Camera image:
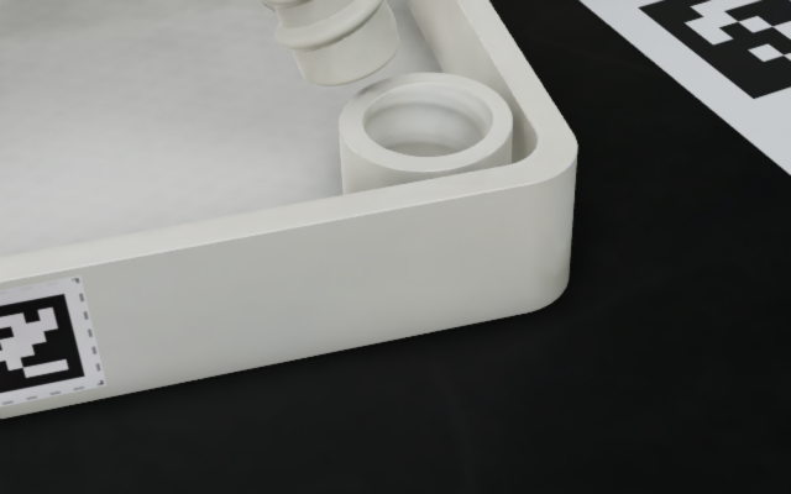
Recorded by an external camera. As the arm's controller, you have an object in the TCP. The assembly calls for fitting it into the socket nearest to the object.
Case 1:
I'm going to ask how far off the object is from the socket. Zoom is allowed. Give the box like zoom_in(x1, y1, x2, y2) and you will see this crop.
zoom_in(170, 0, 560, 390)
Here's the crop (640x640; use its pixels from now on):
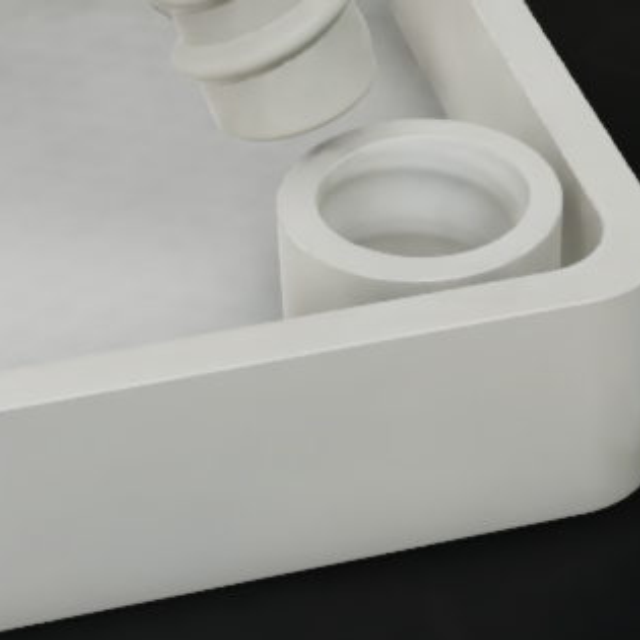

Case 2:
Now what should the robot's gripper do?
Swing the object's tail end 16° right and 4° toward the camera, pivoting on its leading end. Move the object 14.0 mm right and 14.1 mm toward the camera. Then slide it straight in.

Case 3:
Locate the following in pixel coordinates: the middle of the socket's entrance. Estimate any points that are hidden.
(422, 195)

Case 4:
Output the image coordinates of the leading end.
(298, 98)

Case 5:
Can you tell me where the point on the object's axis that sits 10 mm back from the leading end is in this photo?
(270, 25)

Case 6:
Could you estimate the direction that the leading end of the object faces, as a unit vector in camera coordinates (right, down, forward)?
[0.30, 0.77, 0.57]

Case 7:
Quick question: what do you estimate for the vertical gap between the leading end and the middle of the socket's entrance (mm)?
4.8

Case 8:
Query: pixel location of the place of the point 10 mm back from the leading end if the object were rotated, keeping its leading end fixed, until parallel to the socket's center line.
(293, 24)

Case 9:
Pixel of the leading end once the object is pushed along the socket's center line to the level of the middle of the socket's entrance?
(300, 132)
